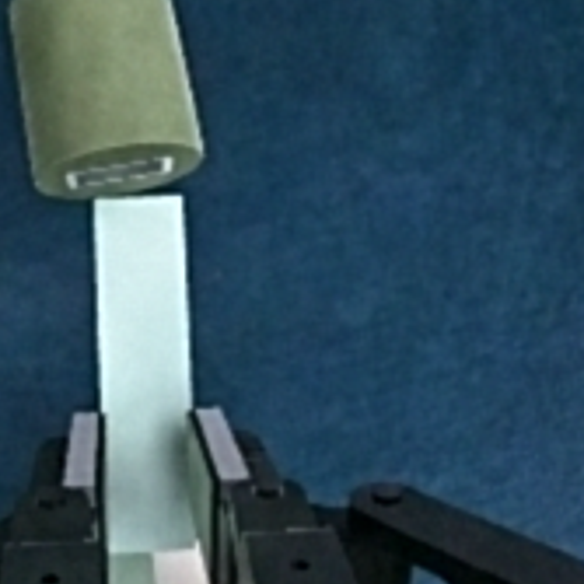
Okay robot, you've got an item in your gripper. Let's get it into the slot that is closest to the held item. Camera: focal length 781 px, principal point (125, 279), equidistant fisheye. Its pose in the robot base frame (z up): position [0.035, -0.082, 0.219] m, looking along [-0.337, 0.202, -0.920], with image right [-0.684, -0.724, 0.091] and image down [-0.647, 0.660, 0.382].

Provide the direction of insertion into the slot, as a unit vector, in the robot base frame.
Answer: [0.70, -0.49, -0.52]
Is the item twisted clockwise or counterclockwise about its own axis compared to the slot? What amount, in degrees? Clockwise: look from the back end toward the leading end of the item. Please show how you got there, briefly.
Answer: Across its leading end, its midline runs from (95, 203) to (179, 201)
Matched to the slot, that would run from (95, 203) to (179, 200)
So it's rolled about 2° clockwise
Answer: Clockwise, 2°
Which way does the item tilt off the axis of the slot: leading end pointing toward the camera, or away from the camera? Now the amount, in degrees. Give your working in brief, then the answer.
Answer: If it were straight, the item would be seen about 76° from end-on
It's seen about 76° from end-on
Its back end leans 76 - 76 = 0°
Answer: 0°
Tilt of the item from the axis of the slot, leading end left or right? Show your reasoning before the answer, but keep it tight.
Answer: Leading end at (137, 202)
50 mm back along its center line: (146, 430)
If it were straight, that would be at (178, 426)
The difference has a component of 31.7 px left
At about 4.66 px/mm, that's 31.7 / 4.66 = 6.8 mm
Its back end leans asin(6.8 / 50) = 8° that way, so its leading end points right
Answer: Right
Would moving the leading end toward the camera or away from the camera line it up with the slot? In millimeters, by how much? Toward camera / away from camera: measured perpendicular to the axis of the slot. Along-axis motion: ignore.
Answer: Hard to tell from this view: probably between 2.0 mm toward and 10.0 mm away. A closer look or another angle would help.
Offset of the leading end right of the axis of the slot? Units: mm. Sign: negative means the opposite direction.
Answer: 2.7
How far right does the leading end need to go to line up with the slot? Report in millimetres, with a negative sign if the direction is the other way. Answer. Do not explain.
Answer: -2.7
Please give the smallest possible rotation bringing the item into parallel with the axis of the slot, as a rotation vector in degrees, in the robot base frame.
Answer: [4, -2, 7]
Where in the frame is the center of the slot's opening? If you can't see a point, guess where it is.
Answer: (119, 172)
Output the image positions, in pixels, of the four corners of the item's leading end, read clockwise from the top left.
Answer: (94, 198), (181, 196), (177, 205), (95, 207)
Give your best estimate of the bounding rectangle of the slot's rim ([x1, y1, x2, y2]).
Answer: [74, 158, 164, 186]
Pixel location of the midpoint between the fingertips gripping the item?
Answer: (149, 467)
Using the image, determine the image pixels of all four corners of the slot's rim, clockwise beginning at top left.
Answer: (74, 174), (164, 158), (163, 171), (77, 186)
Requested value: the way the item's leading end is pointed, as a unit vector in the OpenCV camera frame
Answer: [-0.04, -0.99, 0.14]
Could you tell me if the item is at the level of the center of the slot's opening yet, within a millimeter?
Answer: No
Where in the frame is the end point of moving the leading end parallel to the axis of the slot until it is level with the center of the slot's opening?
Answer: (130, 165)
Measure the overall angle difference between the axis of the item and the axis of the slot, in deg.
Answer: 8°
